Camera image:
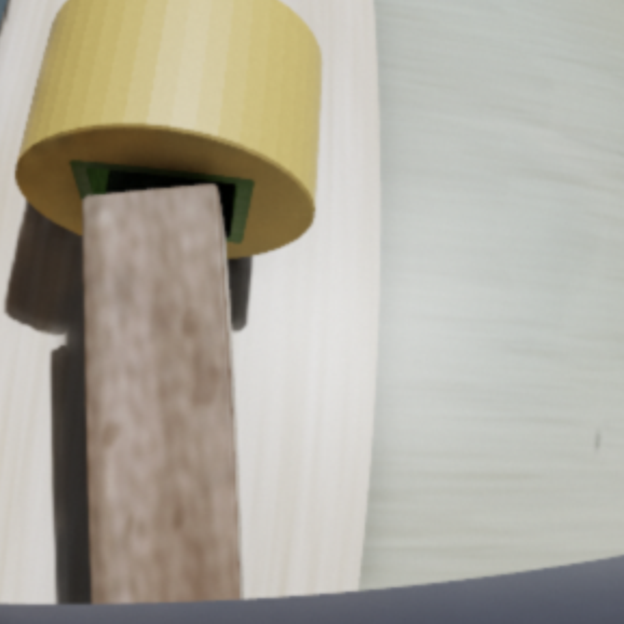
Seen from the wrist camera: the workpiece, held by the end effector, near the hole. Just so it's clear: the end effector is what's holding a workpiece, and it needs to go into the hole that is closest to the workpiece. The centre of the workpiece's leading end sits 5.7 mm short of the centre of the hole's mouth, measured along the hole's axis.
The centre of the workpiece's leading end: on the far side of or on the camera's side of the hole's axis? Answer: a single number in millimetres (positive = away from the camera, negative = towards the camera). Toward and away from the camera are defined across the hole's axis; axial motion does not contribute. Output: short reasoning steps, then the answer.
Leading end at (157, 211), hole at (163, 204)
Gap along the axis ≈ 5.7 mm
Pushed straight in, it lands at (160, 190)
Its miss has a component of 13.5 px towards the camera
Scale that way ≈ 1.67 px/mm
Offset = 13.5 / 1.67 = 8.1 mm
Final answer: -8.1
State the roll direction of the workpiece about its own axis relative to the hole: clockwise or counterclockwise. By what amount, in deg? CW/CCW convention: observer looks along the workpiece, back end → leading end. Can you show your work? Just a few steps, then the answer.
Across its leading end, its midline runs from (95, 217) to (221, 206)
Matched to the hole, that would run from (93, 215) to (221, 208)
So it's rolled about 6° counterclockwise
Final answer: Counterclockwise, 6°
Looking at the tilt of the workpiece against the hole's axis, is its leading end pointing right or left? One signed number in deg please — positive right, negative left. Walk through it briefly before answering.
Leading end at (157, 211)
50 mm back along its center line: (166, 418)
If it were straight, that would be at (126, 415)
The difference has a component of 40.0 px right
At about 4.44 px/mm, that's 40.0 / 4.44 = 9.0 mm
Its back end leans asin(9.0 / 50) = 10° that way, so its leading end points left
Final answer: -10
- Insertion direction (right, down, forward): [0.15, -0.97, 0.20]
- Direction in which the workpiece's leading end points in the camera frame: [-0.03, -0.98, 0.19]
